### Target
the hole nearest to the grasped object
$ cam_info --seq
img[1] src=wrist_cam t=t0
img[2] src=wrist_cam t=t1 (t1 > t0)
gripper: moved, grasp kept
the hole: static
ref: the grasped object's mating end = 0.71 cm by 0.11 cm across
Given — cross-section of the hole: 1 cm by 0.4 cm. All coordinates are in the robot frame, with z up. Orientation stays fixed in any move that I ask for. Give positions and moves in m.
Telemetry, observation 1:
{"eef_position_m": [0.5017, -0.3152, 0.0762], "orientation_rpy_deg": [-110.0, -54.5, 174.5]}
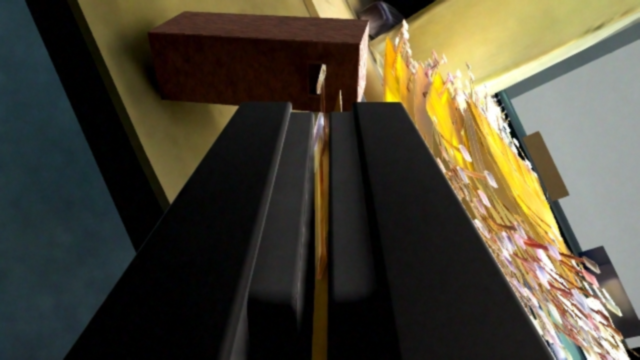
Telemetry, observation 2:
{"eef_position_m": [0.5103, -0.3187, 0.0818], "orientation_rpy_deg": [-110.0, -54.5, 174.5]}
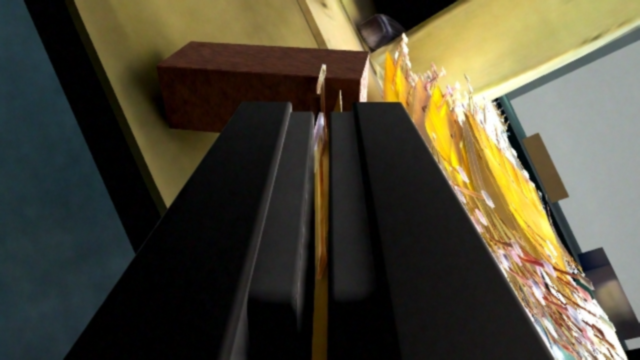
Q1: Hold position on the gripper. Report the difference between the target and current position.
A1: [0.0000, 0.0000, 0.0000]
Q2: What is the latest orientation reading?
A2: [-110.0, -54.5, 174.5]
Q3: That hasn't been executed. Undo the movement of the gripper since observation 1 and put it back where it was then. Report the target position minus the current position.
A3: [-0.0086, 0.0035, -0.0056]
